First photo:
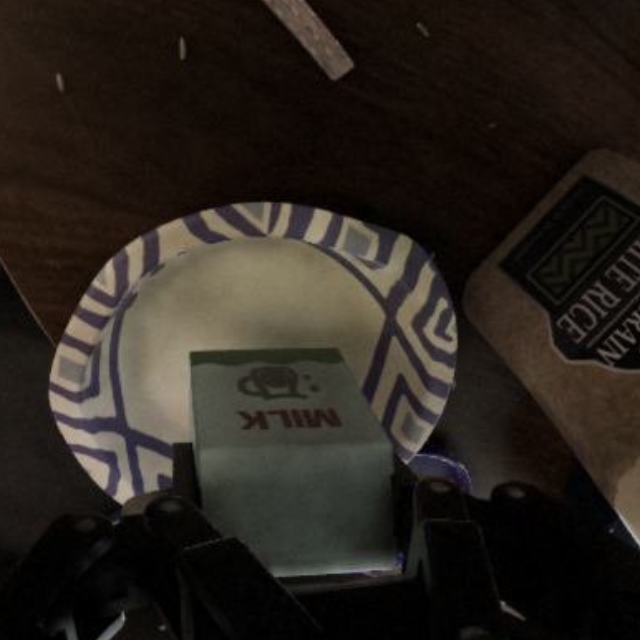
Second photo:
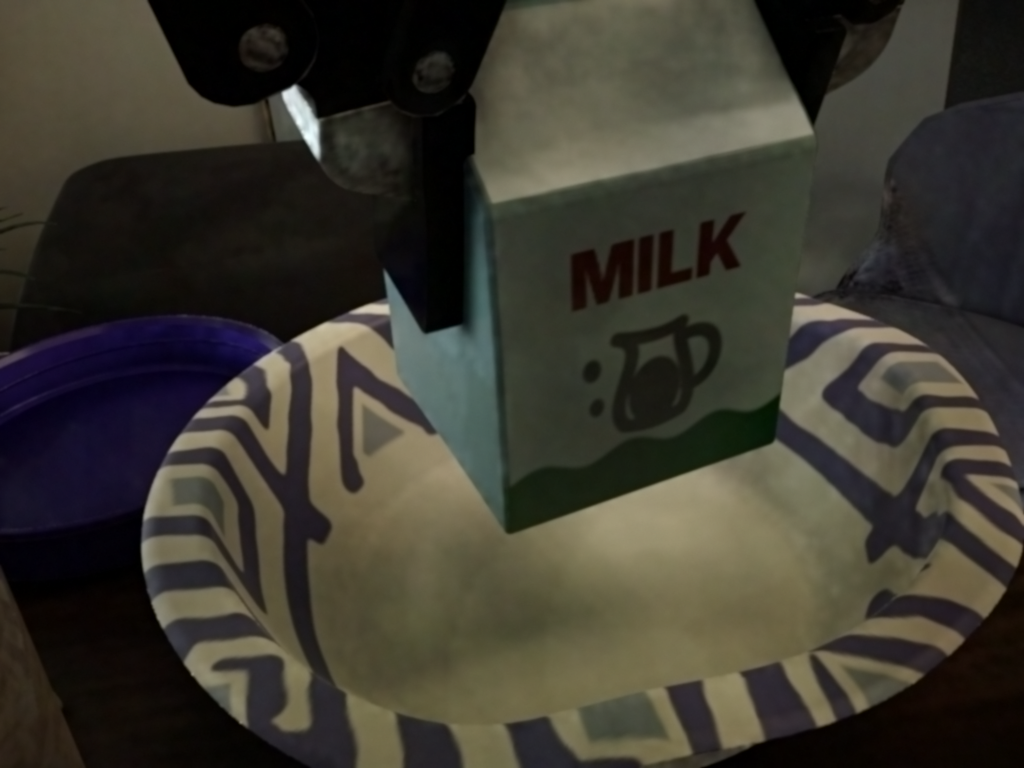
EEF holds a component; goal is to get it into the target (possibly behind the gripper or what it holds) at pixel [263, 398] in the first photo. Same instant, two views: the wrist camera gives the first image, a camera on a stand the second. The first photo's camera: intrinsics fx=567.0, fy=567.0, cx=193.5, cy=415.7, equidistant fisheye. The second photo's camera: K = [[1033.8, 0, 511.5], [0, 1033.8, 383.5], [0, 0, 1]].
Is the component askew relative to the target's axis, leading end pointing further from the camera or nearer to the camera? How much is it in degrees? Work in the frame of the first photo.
Further, 4 degrees

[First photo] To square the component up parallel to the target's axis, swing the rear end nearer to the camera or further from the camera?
Further

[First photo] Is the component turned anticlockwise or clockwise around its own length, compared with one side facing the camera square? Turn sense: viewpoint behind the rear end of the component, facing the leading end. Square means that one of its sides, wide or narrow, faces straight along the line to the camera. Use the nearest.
Clockwise

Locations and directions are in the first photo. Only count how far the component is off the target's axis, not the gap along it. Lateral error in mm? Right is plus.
-2.4 mm

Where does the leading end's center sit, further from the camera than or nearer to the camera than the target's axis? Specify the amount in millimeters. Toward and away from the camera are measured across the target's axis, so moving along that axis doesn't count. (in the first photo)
Further, 0.7 mm
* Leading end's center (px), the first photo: [259, 409]
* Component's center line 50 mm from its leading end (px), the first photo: [284, 507]
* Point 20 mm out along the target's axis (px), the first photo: [273, 434]
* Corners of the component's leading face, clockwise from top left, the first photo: [187, 348], [337, 345], [320, 461], [189, 467]
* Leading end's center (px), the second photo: [577, 412]
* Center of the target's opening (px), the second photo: [570, 441]
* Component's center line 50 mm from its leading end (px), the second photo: [576, 147]
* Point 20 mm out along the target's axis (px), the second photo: [564, 343]
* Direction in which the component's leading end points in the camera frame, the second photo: [0.04, 0.82, 0.57]
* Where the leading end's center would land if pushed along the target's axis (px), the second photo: [578, 434]
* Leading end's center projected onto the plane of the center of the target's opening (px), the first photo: [257, 401]

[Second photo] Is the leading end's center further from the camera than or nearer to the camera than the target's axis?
Further

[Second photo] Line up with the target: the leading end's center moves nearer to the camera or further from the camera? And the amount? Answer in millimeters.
Nearer, 2.1 mm

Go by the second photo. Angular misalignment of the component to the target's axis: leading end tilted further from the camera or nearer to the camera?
Further

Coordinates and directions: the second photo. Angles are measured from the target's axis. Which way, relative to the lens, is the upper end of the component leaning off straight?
Toward the lens
